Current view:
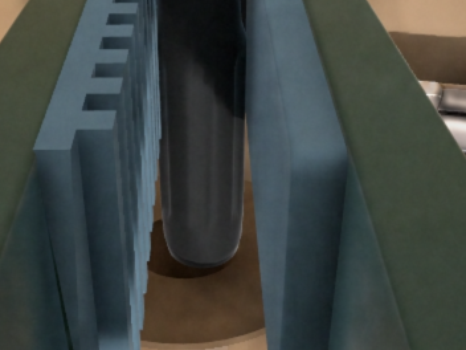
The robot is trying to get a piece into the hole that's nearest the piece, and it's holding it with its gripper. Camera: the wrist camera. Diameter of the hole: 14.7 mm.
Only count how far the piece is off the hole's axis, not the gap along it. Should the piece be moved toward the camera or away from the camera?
away from the camera
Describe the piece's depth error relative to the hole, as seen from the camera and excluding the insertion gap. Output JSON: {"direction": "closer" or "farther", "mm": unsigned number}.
{"direction": "closer", "mm": 4}
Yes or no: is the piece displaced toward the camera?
Yes
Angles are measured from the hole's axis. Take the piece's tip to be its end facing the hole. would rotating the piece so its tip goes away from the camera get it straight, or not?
no
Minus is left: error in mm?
2 mm
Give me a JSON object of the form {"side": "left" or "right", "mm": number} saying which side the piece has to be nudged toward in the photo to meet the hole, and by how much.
{"side": "left", "mm": 2}
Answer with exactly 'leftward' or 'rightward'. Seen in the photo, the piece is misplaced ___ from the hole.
rightward
